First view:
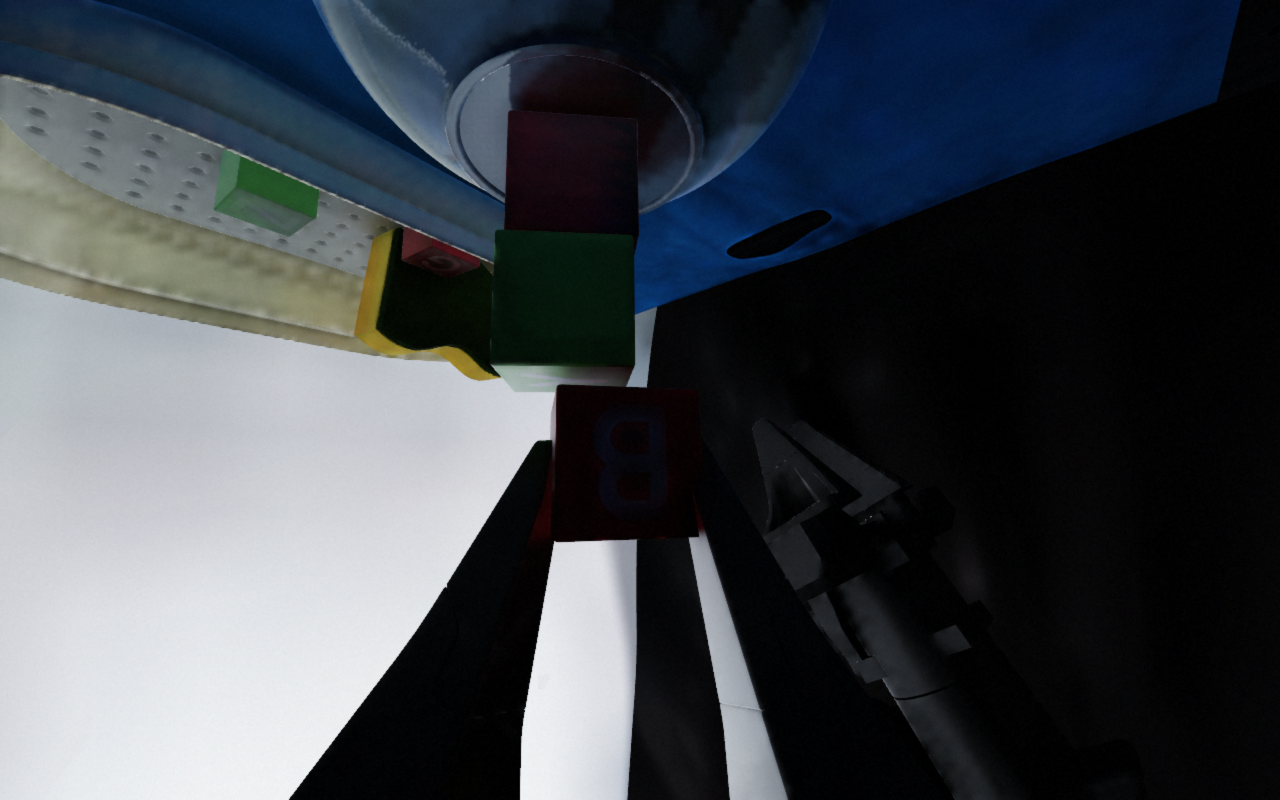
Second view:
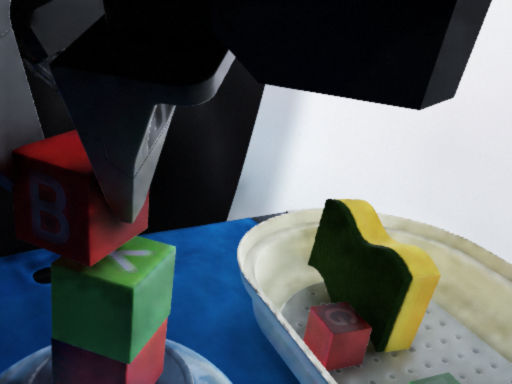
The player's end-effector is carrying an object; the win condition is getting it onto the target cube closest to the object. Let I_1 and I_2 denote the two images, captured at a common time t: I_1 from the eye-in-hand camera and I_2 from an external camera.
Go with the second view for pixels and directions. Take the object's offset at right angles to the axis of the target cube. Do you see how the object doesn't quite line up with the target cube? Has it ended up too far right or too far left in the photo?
It's ended up too far left.
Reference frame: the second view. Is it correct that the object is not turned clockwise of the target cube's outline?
No
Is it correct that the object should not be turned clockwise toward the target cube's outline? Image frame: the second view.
Yes
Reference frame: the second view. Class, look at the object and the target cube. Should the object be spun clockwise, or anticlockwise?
anticlockwise
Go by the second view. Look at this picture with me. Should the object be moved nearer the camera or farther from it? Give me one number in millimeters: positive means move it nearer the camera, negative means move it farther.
+5.6 mm
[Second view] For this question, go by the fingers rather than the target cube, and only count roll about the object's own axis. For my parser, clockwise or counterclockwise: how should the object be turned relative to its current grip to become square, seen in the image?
counterclockwise
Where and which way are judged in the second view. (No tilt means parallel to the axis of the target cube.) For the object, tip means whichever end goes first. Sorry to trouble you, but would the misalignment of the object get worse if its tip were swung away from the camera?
Yes
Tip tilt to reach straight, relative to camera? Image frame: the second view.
2° toward the camera.
